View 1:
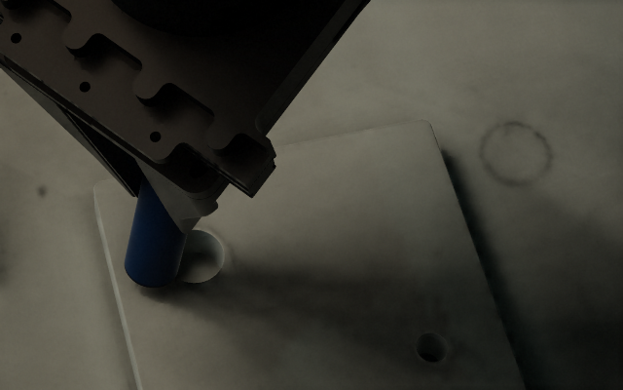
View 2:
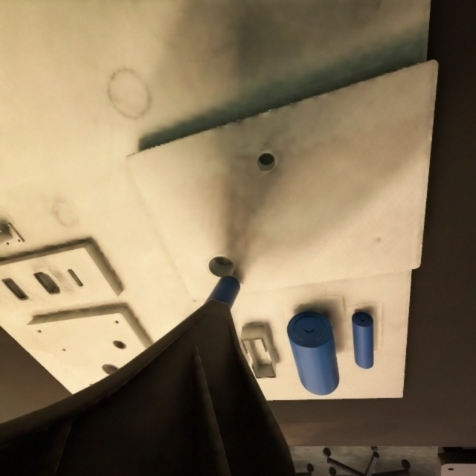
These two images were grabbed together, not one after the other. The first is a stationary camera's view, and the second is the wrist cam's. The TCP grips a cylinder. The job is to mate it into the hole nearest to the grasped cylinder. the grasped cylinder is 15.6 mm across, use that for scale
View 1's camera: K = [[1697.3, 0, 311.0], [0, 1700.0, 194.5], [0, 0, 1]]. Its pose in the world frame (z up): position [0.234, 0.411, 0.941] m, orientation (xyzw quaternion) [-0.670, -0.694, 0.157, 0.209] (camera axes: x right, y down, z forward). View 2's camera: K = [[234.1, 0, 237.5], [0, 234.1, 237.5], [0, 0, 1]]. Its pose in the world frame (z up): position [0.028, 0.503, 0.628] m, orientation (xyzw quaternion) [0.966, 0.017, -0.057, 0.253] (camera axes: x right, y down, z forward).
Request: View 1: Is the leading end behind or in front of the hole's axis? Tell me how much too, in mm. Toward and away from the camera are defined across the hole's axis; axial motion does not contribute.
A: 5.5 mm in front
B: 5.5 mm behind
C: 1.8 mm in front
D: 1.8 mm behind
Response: A
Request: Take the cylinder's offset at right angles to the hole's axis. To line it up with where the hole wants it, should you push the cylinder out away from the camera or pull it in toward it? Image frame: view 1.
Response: Push out
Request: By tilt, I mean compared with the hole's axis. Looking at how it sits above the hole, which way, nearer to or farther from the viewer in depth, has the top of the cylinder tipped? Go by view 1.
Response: Away from the viewer
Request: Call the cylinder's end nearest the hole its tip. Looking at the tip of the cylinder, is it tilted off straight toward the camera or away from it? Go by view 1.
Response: Toward
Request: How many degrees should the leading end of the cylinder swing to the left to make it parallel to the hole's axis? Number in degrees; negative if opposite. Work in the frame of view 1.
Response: -8
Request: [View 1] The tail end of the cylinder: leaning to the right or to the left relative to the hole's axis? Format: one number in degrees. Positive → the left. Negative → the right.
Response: -8
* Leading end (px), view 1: [151, 266]
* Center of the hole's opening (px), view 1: [194, 255]
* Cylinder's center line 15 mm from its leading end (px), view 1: [158, 235]
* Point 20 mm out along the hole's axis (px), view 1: [195, 222]
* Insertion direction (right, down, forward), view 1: [-0.08, 0.50, 0.86]
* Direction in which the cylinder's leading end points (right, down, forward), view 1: [-0.21, 0.61, 0.76]
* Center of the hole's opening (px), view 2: [221, 267]
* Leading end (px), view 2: [229, 285]
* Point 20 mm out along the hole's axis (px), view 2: [215, 287]
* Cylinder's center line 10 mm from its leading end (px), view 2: [224, 293]
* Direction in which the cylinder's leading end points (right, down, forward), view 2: [0.27, -0.35, 0.90]
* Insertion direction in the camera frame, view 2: [0.12, -0.49, 0.87]
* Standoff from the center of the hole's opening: 3.4 mm
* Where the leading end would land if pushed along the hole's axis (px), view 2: [230, 282]
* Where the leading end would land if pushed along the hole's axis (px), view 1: [151, 272]
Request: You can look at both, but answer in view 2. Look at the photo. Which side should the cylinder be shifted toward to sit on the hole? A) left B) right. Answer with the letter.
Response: A
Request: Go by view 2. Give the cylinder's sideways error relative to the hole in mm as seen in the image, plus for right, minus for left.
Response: +8.5 mm
